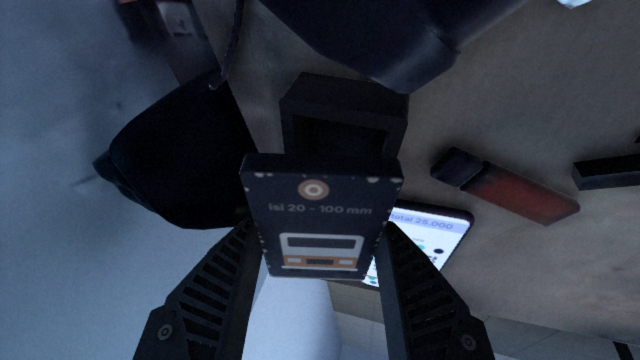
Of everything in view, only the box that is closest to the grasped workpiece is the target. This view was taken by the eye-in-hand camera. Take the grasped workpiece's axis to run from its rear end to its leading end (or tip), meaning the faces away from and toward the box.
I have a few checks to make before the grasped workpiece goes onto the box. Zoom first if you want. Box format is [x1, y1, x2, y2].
[200, 40, 470, 310]
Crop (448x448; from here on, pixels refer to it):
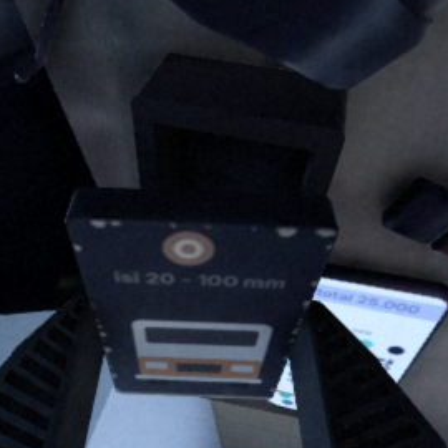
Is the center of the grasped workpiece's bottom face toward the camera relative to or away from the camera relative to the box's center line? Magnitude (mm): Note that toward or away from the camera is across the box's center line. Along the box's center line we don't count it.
Away, 2.6 mm
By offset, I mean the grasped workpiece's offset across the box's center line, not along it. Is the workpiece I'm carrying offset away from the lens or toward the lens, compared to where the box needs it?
It's offset away from the lens.
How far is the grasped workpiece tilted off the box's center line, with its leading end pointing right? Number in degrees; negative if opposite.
-14
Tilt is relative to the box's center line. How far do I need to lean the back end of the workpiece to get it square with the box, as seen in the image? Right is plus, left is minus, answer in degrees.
-14°
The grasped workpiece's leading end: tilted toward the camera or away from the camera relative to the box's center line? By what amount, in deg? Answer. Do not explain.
Away, 3°
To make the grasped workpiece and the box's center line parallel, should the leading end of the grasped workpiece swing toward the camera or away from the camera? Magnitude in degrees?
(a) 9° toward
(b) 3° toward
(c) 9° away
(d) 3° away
b
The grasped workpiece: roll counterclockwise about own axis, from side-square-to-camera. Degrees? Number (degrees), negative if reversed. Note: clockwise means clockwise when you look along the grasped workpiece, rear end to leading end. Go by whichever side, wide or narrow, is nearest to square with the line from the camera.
0
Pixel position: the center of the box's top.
[222, 231]
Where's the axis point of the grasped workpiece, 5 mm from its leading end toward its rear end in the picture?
[197, 320]
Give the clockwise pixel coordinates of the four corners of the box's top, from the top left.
[128, 93], [350, 130], [284, 322], [150, 289]
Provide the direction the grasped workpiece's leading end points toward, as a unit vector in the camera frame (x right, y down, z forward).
[0.03, -0.73, 0.68]
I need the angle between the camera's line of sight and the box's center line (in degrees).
48°
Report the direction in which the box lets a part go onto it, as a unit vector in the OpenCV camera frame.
[0.27, -0.71, 0.65]
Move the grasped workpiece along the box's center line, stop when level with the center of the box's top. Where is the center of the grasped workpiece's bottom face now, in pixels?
[221, 236]
